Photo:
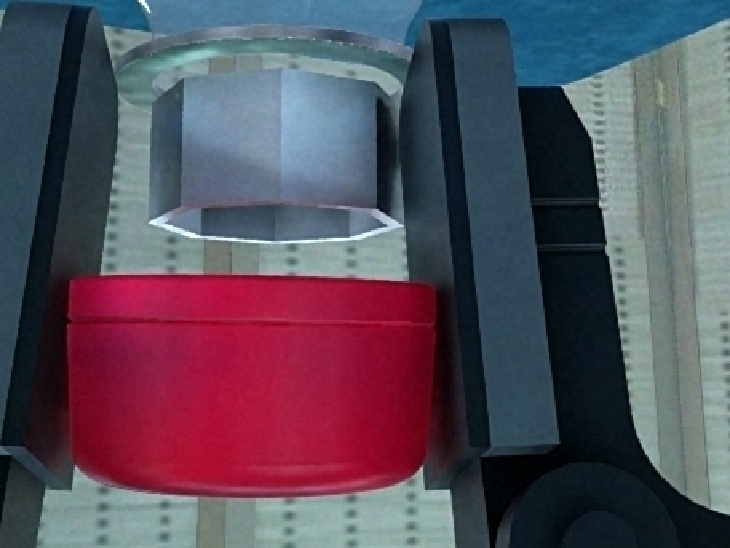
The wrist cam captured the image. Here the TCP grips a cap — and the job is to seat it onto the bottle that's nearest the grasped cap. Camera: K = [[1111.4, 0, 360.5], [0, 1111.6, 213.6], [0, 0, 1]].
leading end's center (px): (255, 284)
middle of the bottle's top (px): (277, 224)
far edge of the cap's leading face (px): (257, 291)
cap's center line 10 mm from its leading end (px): (252, 403)
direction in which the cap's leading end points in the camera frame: [0.02, -0.99, 0.11]
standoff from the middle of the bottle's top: 8 mm
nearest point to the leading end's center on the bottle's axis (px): (276, 302)
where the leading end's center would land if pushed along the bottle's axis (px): (257, 194)
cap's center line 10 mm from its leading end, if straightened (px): (254, 403)
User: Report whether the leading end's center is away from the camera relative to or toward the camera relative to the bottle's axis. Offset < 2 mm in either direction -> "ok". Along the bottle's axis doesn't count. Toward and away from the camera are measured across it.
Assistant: toward
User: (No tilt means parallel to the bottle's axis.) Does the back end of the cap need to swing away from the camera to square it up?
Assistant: No
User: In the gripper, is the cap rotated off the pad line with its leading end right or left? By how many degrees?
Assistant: 0°
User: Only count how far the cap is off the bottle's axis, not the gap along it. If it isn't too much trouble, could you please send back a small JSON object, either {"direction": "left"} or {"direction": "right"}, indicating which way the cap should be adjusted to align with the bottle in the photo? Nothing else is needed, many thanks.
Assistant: {"direction": "right"}
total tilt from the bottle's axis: 4°
